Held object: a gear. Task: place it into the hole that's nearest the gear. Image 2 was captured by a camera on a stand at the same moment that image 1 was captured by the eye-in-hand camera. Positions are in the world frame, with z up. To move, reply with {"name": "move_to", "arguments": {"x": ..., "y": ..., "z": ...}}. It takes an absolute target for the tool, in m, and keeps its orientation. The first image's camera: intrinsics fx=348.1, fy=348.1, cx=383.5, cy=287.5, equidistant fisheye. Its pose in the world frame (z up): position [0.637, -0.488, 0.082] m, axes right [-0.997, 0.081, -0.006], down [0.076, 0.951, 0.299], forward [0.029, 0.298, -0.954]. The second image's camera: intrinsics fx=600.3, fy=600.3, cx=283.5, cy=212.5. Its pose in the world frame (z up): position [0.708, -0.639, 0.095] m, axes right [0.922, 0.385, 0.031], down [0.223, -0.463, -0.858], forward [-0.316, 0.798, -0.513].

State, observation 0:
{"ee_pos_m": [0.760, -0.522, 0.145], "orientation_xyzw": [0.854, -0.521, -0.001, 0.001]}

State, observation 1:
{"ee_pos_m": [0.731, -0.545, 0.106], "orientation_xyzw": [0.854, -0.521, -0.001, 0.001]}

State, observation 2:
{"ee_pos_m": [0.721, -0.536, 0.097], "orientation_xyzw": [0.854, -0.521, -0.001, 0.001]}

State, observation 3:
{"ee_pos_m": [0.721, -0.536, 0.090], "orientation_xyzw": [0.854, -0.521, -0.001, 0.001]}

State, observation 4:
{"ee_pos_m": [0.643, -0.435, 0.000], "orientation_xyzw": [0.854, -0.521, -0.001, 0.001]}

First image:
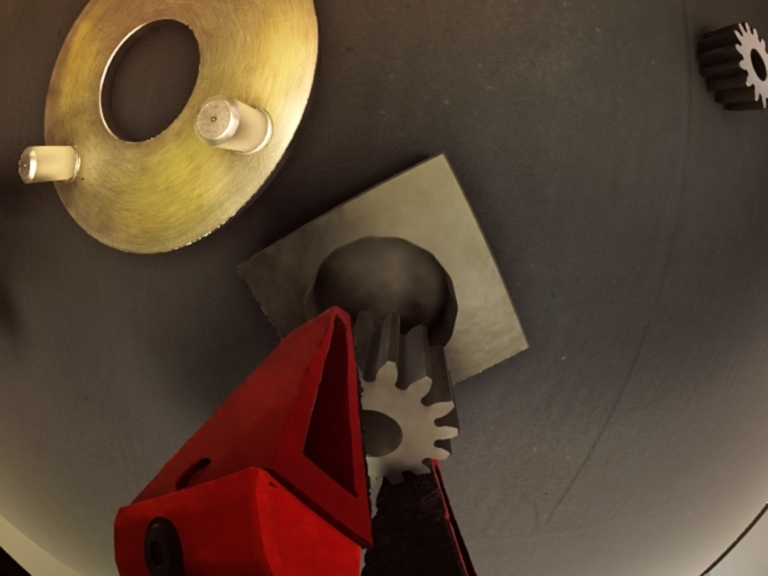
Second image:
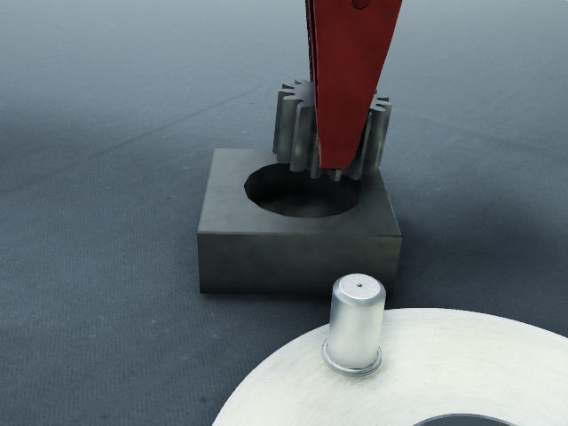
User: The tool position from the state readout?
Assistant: [0.643, -0.435, 0.000]

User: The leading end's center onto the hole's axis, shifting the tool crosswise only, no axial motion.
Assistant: {"name": "move_to", "arguments": {"x": 0.641, "y": -0.452, "z": 0.000}}

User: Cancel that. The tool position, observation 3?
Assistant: [0.721, -0.536, 0.090]
